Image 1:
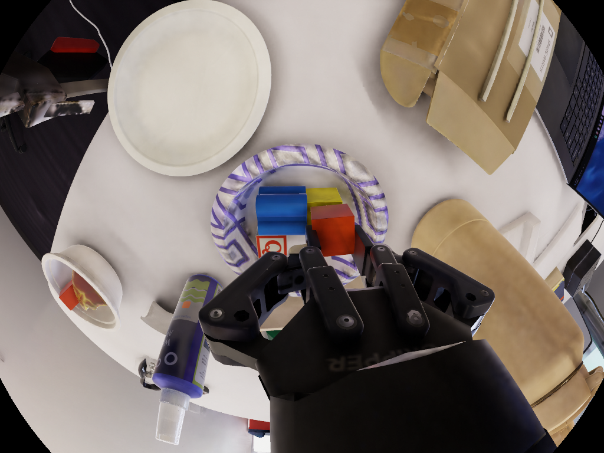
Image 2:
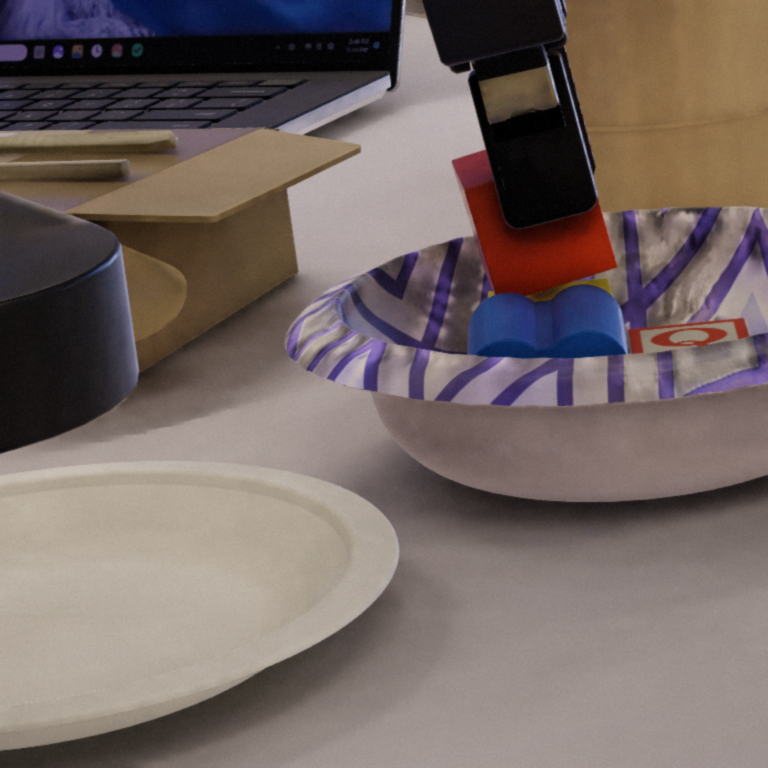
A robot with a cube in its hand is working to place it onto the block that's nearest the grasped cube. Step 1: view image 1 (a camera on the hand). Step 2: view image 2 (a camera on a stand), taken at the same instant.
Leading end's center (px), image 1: [330, 222]
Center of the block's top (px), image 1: [324, 218]
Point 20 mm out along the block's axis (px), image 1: [327, 231]
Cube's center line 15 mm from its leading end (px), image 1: [332, 229]
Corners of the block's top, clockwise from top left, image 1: [306, 202], [342, 201], [340, 232], [306, 233]
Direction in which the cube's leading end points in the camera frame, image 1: [0.02, -0.38, 0.93]
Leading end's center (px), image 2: [550, 269]
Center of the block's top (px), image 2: [550, 299]
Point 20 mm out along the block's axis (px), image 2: [542, 216]
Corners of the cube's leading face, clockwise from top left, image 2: [484, 271], [599, 234], [618, 267], [498, 305]
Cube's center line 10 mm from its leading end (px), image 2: [538, 230]
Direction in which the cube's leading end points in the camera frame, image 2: [0.29, 0.90, 0.32]
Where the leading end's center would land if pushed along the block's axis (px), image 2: [552, 294]
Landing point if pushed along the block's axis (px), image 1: [329, 218]
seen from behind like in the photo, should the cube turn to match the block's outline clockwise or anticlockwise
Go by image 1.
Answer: clockwise
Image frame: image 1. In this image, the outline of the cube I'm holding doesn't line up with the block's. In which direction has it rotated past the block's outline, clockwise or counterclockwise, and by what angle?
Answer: Counterclockwise, 4°.
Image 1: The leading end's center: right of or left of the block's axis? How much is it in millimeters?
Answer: 4 mm right
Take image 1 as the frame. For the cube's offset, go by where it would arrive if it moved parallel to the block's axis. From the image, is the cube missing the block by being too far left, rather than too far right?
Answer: No
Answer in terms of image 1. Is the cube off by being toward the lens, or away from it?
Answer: Away from the lens, 2 mm.
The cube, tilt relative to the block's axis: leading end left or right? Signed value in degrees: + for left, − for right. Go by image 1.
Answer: 0
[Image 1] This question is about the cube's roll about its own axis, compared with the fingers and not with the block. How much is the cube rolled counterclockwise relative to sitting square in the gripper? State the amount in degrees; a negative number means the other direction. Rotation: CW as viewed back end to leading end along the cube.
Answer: +7
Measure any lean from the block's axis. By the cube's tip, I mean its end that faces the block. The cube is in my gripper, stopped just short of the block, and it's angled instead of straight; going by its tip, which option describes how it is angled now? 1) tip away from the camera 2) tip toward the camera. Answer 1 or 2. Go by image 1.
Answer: 1
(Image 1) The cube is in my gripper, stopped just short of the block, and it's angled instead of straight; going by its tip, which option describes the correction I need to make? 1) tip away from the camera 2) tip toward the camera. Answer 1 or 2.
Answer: 2
